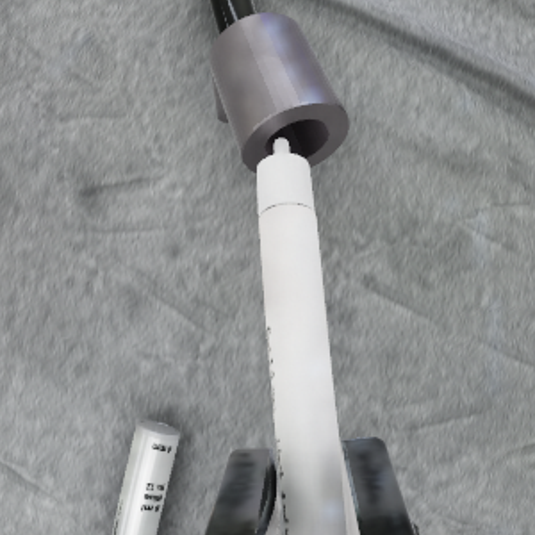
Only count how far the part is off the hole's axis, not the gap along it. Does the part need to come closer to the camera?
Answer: No.
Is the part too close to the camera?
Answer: Yes.
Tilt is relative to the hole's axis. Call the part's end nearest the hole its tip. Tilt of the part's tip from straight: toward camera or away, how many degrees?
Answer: Away, 6.9°
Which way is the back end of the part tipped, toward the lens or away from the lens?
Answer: Toward the lens
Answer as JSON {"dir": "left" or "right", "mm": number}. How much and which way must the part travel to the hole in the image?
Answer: {"dir": "right", "mm": 3.2}
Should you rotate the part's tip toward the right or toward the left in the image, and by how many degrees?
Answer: Toward the left, 13.9°
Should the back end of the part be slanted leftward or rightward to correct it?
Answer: It should be slanted rightward.
